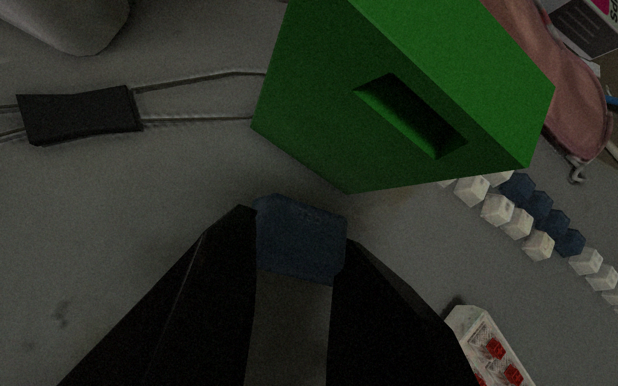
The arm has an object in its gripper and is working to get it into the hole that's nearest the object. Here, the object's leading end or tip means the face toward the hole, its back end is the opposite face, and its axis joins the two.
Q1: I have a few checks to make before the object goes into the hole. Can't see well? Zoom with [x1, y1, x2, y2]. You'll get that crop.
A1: [190, 0, 530, 340]
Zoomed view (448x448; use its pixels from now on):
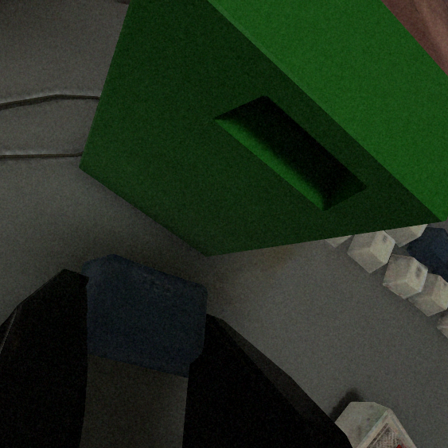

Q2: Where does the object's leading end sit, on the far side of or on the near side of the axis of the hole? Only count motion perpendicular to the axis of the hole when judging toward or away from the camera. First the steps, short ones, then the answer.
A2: Leading end at (152, 273), hole at (292, 156)
Gap along the axis ≈ 28.8 mm
Pushed straight in, it lands at (213, 168)
Its miss has a component of 44.9 px to the far side
Scale that way ≈ 2.93 px/mm
Offset = 44.9 / 2.93 = 15.3 mm
Answer: Far side

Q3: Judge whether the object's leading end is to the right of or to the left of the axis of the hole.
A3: Left

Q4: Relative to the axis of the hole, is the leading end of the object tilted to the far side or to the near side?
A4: Far side

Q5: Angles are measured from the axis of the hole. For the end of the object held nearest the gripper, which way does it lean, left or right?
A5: right

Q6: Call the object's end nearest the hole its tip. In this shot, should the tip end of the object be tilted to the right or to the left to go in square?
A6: It should be tilted to the right.

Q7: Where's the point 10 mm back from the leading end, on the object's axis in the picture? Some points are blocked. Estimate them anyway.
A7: (144, 319)

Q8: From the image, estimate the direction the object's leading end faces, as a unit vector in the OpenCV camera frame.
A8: [0.16, -0.87, 0.47]

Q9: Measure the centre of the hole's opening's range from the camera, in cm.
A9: 6.7 cm
